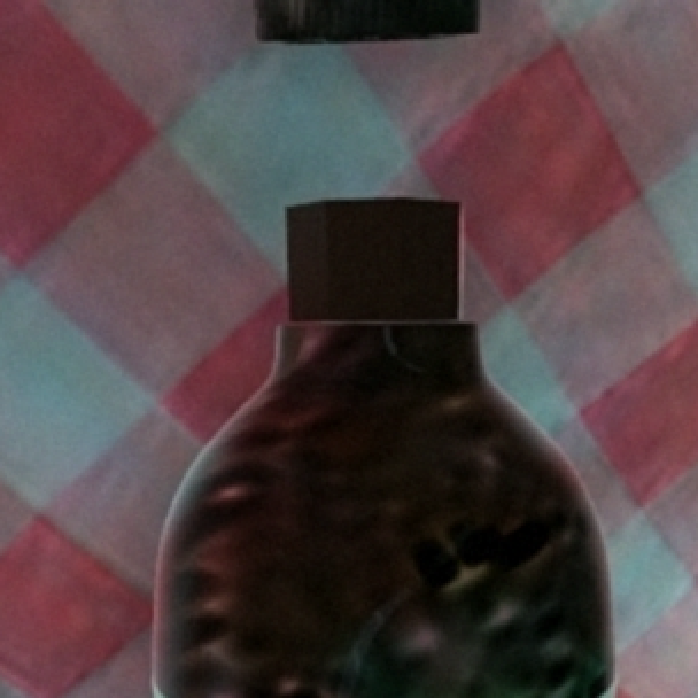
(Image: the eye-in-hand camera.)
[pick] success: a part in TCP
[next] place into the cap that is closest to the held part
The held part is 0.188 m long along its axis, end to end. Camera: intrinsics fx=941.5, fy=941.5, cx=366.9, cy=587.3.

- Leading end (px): (376, 207)
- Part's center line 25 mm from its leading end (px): (379, 407)
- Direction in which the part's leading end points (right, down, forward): [-0.02, -0.96, -0.28]
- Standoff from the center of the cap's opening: 18.7 mm
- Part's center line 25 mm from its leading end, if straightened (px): (382, 398)
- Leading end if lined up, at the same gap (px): (372, 197)
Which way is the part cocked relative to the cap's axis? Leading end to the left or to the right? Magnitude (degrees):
1.0 degrees right
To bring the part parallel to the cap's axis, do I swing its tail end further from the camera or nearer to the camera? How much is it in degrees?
13.3 degrees further
